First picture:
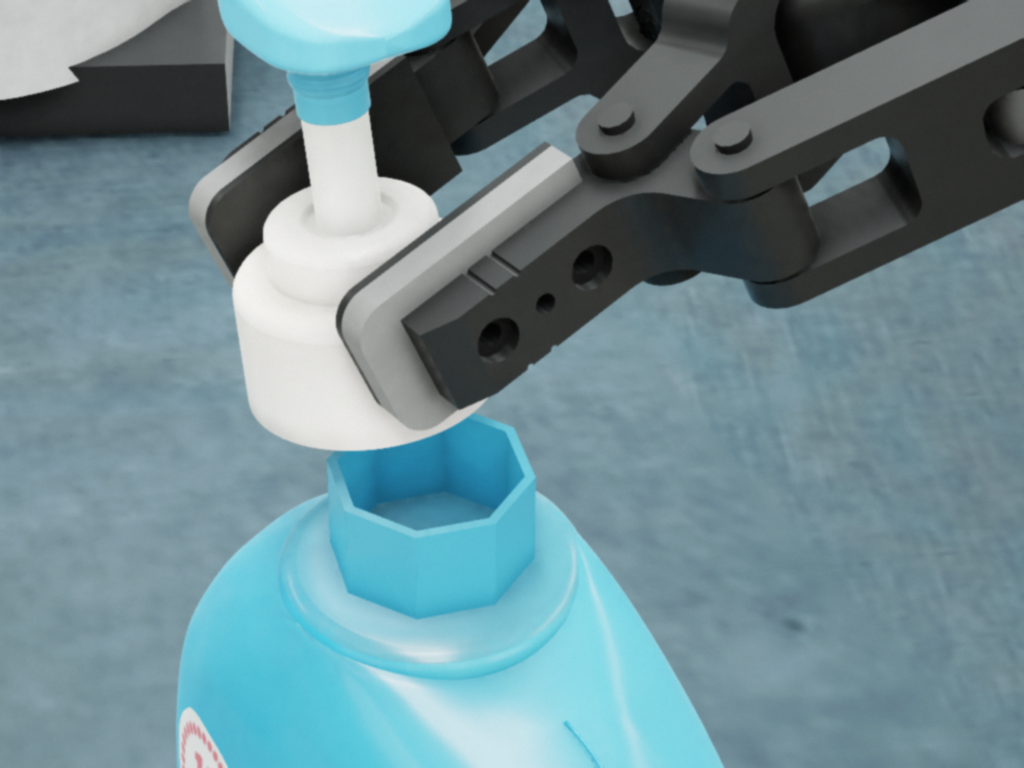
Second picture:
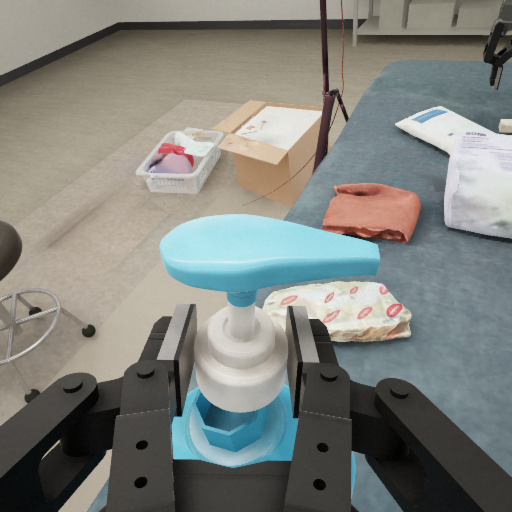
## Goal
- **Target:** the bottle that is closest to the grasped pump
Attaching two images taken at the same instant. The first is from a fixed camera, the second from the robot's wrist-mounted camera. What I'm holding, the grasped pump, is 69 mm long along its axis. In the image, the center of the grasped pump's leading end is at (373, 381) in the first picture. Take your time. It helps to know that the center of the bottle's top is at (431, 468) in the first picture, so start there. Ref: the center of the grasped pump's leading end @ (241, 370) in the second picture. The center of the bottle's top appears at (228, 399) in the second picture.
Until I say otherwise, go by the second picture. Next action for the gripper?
Swing the grasped pump's upper end 9° to the left, pivoting on its leading end. Move the grasped pump 8.4 mm to the left and 2.4 mm toward the viewer. Then guide it straight on.
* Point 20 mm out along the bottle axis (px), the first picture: (429, 358)
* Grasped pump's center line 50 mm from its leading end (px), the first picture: (327, 61)
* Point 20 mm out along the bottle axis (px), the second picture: (218, 372)
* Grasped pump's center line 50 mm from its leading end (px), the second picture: (241, 281)
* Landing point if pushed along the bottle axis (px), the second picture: (245, 387)
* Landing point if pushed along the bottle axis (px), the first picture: (375, 452)
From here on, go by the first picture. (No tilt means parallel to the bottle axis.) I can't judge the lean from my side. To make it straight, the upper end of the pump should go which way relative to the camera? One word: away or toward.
toward
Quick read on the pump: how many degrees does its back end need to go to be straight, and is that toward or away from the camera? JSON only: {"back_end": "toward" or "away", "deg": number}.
{"back_end": "toward", "deg": 7}
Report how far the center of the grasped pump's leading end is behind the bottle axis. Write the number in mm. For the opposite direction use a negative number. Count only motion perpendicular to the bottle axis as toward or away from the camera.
3.8
